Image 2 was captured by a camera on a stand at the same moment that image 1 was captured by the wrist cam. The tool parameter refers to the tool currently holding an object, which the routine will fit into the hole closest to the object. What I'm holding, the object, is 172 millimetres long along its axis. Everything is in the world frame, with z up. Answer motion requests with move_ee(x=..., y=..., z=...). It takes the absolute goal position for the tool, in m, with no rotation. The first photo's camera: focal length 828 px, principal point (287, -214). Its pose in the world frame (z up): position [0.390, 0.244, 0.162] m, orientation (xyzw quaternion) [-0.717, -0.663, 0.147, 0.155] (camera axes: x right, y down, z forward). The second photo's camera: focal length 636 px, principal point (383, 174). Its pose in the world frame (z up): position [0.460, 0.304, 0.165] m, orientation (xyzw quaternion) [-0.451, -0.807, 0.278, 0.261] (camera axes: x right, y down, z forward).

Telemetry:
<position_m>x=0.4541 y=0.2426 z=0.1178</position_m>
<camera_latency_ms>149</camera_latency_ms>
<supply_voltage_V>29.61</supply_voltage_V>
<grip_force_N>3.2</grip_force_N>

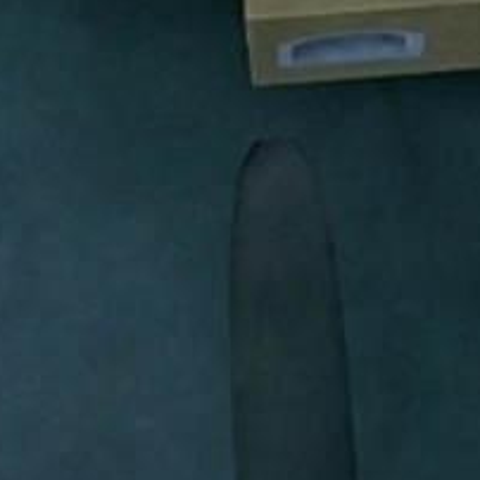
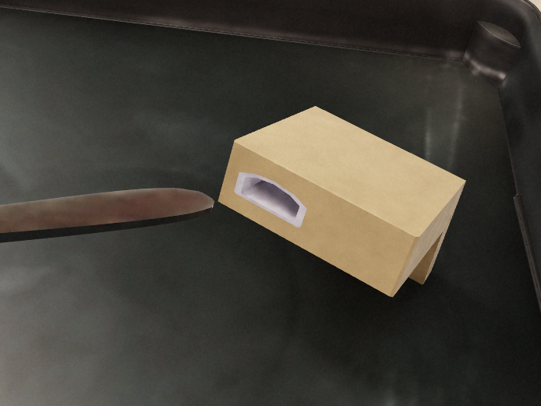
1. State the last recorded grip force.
3.2 N
